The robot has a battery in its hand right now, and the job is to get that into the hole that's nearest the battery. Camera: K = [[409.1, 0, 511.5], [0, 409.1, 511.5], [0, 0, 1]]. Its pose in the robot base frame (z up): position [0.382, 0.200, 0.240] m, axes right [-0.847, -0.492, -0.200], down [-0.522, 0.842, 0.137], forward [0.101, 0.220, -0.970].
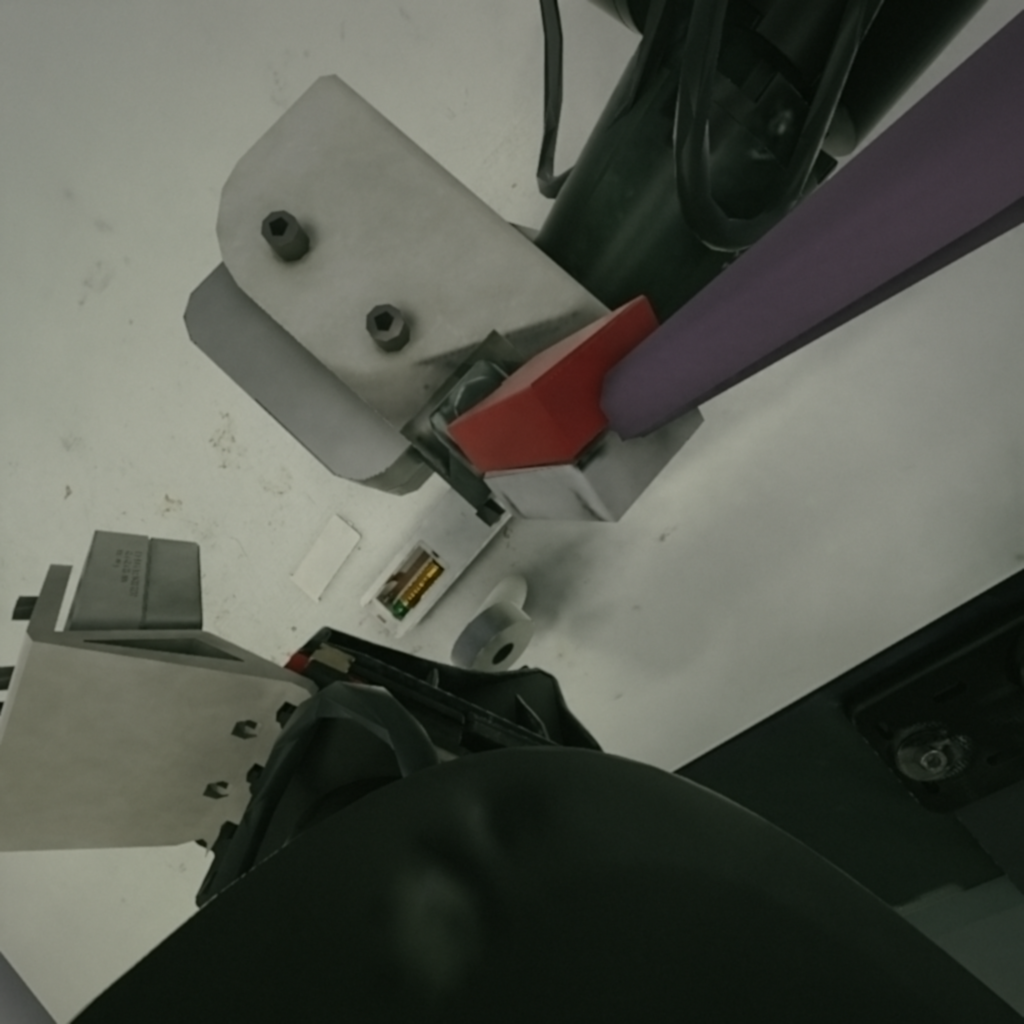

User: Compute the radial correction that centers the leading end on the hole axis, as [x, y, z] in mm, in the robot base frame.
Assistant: [3.7, -4.5, 6.8]

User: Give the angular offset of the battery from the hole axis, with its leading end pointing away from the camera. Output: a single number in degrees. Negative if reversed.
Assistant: -1

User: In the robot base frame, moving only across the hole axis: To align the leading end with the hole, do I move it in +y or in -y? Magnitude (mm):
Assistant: -y, 4.5 mm

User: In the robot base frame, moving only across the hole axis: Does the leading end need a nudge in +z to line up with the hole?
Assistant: Yes

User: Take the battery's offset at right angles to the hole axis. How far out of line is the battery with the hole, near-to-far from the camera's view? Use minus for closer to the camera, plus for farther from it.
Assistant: +9.0 mm

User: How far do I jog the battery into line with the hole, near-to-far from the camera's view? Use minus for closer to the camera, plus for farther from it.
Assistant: -9.0 mm

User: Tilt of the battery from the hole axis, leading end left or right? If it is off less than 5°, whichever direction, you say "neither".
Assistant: neither

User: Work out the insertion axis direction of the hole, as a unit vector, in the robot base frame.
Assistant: [0.88, 0.00, -0.48]
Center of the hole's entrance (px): (503, 653)
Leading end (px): (518, 670)
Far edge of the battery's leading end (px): (520, 672)
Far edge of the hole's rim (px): (506, 657)
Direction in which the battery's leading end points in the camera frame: [-0.66, -0.52, 0.54]
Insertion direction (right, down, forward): [-0.65, -0.52, 0.55]
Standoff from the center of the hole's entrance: 8.4 mm
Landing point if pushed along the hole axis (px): (507, 658)
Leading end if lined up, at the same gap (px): (513, 666)
